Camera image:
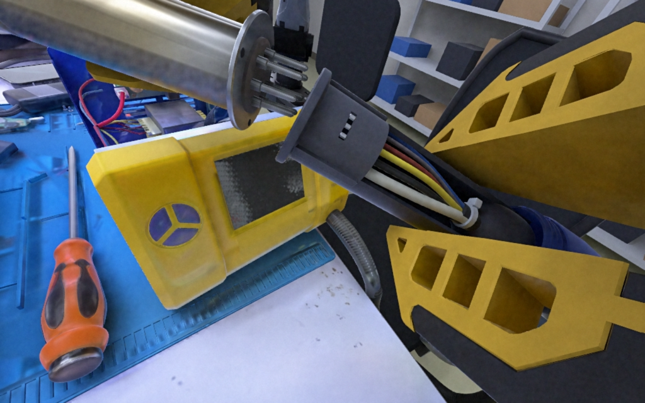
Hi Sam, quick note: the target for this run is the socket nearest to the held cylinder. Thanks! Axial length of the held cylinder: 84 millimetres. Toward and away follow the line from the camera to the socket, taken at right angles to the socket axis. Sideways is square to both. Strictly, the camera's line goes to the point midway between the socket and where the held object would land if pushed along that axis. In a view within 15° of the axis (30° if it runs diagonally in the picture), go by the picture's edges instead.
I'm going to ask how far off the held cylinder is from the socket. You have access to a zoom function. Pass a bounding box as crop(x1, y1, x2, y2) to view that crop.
crop(130, 0, 420, 290)
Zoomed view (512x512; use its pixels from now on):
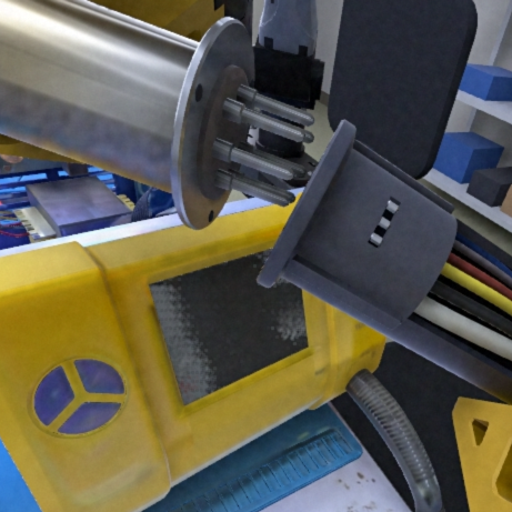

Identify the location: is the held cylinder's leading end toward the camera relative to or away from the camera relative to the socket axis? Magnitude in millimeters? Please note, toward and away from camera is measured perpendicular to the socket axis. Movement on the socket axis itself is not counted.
Hard to tell from this view: probably between 14.0 mm toward and 9.0 mm away. A closer look or another angle would help.

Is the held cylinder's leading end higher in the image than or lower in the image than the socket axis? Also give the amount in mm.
5.5 mm higher

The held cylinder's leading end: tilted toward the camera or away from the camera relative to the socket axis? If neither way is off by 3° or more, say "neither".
toward

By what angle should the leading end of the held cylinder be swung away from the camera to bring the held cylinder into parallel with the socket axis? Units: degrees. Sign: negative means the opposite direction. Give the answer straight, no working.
+7.4

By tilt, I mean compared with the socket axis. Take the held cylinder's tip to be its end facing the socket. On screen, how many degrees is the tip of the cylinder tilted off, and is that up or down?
11.8°, up
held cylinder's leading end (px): (302, 164)
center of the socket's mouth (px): (297, 203)
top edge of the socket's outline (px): (328, 144)
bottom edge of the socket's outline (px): (268, 258)
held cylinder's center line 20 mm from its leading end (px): (173, 118)
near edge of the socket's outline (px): (296, 205)
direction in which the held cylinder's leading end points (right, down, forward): [0.95, 0.32, 0.06]
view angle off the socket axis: 89.9°
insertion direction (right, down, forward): [0.86, 0.45, 0.24]
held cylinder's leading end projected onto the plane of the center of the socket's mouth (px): (313, 172)
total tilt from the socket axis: 13.9°
